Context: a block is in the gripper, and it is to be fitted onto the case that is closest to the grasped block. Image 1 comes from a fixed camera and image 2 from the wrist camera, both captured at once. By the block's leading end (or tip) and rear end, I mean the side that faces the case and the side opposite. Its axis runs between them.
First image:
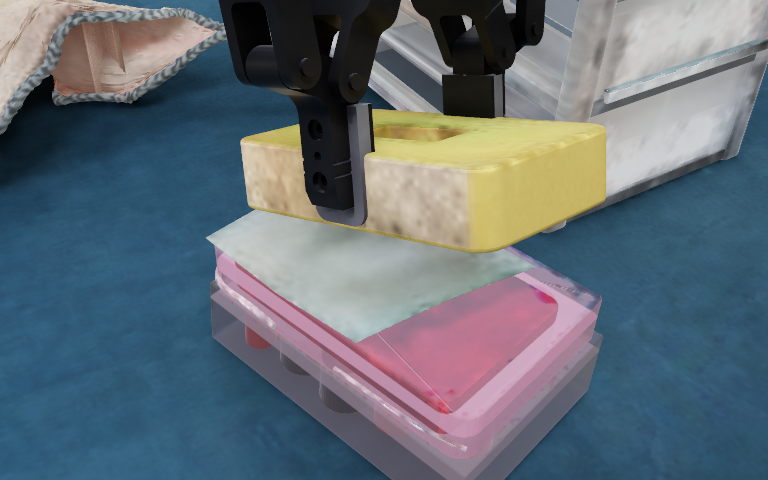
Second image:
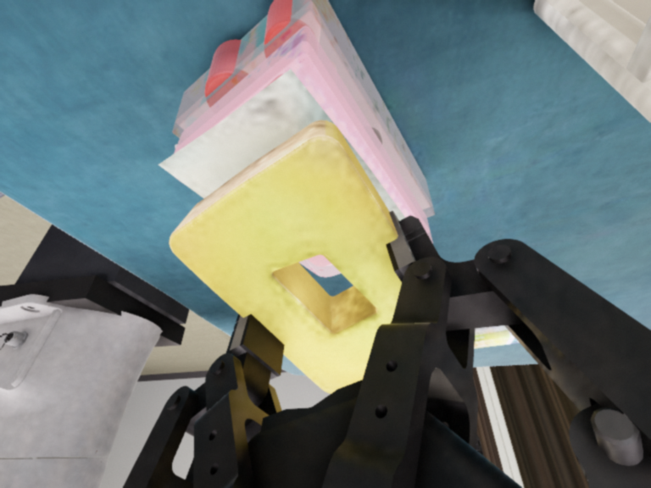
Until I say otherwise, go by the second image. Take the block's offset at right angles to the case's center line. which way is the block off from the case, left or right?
right

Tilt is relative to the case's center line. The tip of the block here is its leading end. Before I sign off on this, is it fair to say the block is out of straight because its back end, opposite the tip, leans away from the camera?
No

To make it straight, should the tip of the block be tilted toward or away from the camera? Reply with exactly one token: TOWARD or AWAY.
TOWARD

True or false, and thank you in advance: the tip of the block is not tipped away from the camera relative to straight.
False

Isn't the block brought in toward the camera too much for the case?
No

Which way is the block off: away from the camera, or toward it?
away
